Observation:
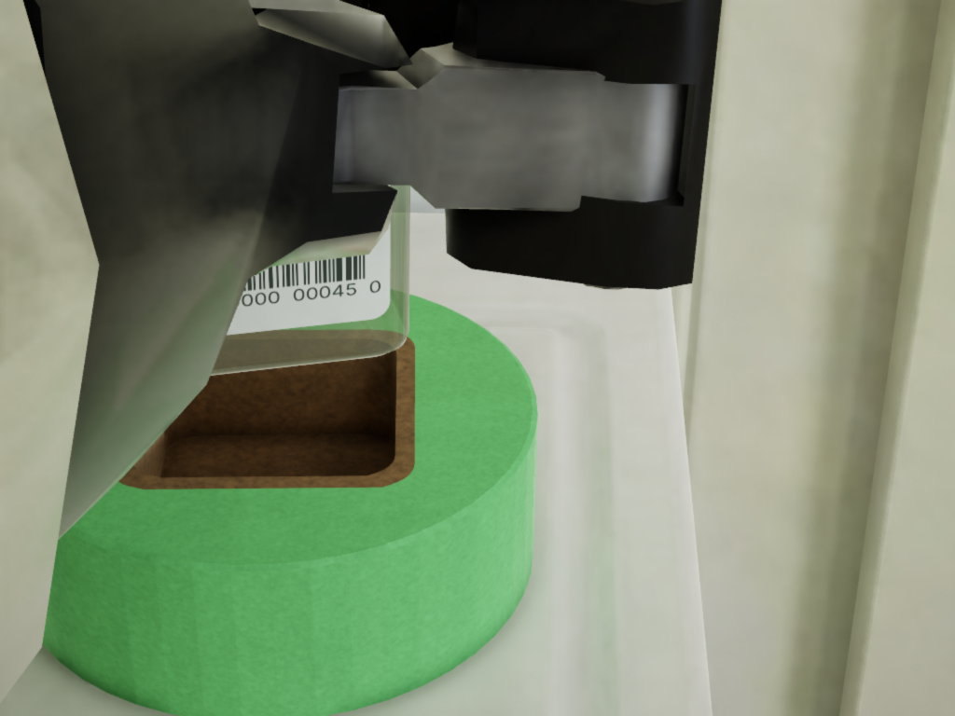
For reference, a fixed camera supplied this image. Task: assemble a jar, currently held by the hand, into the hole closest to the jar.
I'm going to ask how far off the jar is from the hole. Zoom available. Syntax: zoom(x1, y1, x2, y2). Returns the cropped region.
zoom(80, 150, 590, 660)
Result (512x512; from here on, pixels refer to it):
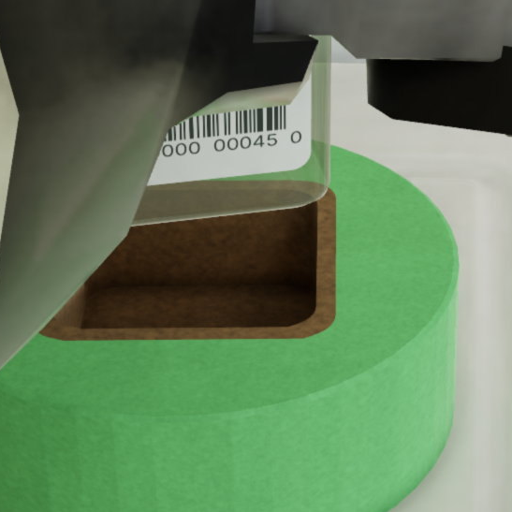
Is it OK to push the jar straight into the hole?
Not yet. Roll the jar 14° clockwise, as seen from its tail end. Then push it straight in.
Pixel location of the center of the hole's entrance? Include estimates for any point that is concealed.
[191, 254]
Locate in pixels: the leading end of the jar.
[183, 162]
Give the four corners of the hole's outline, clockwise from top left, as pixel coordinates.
[80, 190], [318, 189], [315, 326], [48, 329]
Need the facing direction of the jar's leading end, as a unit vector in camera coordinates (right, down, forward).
[-0.02, 0.87, 0.50]
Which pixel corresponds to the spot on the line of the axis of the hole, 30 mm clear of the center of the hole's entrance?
[182, 95]
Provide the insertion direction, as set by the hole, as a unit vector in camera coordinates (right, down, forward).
[-0.01, 0.85, 0.52]
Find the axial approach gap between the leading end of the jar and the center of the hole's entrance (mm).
18 mm
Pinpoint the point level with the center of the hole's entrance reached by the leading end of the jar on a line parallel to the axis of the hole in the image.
[189, 254]
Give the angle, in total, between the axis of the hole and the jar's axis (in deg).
2°
